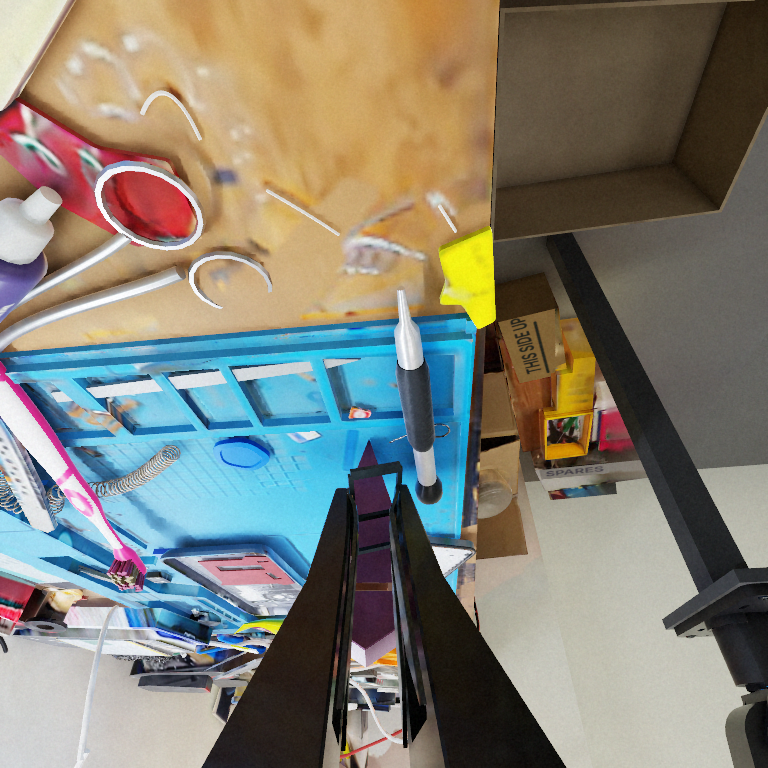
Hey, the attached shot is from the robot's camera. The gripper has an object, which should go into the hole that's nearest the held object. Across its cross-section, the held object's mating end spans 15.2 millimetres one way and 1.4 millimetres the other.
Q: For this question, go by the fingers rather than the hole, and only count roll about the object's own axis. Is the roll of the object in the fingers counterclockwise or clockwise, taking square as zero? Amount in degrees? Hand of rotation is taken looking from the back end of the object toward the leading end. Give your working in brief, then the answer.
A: Across its leading end, its midline runs from [354, 554] to [397, 544]
Square in the fingers, that would run from [354, 549] to [398, 548]
So it's rolled about 14° counterclockwise
Answer: Counterclockwise, 14°

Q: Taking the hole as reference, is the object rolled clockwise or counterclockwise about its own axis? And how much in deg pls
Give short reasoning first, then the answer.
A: Across its leading end, its midline runs from [354, 554] to [397, 544]
Matched to the hole, that would run from [354, 549] to [398, 549]
So it's rolled about 15° counterclockwise
Answer: Counterclockwise, 15°

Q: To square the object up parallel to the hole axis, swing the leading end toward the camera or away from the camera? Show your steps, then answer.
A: If it were straight, the object would be seen about 19° from end-on
It's seen about 42° from end-on
Its back end leans 42 - 19 = 23° away from the camera, so its leading end points toward the camera
Answer: Away

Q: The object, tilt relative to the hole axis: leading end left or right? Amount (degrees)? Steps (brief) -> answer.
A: Leading end at [376, 549]
30 mm back along its center line: [376, 474]
If it were straight, that would be at [377, 509]
The difference has a component of 0.4 px left
At about 3.65 px/mm, that's 0.4 / 3.65 = 0.1 mm
Its back end leans asin(0.1 / 30) = 0° that way
Answer: 0°

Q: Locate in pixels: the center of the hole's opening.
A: [366, 586]

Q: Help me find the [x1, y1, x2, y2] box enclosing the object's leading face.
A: [354, 542, 398, 555]

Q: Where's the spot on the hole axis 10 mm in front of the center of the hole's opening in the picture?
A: [365, 578]

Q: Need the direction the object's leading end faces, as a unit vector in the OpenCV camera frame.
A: [-0.01, 0.89, 0.46]

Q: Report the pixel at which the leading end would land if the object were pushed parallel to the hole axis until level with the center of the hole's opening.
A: [375, 579]
